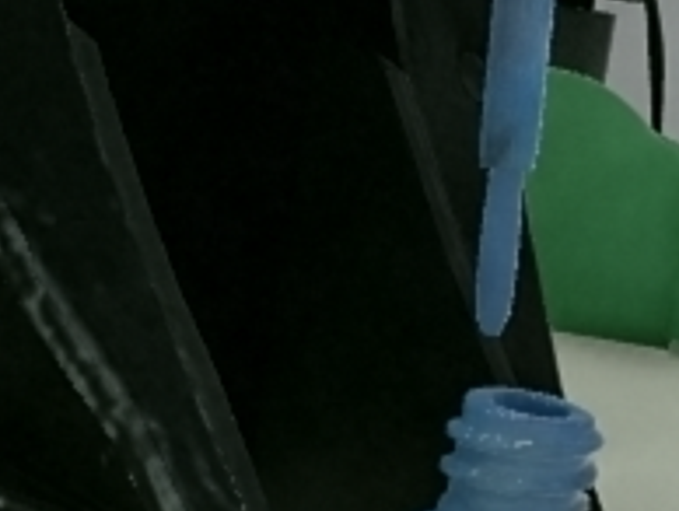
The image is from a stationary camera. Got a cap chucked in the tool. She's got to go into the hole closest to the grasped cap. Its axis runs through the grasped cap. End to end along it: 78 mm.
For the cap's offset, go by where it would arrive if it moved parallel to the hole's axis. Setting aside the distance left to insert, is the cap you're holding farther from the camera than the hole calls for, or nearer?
Farther
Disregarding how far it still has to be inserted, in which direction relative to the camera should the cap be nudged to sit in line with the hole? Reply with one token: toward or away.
toward
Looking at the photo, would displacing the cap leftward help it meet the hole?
No
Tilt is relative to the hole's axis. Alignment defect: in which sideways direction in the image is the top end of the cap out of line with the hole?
Left
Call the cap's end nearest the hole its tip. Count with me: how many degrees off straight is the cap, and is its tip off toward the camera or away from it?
4 degrees, toward the camera.
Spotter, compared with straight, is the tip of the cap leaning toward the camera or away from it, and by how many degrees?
Toward the camera, 4°
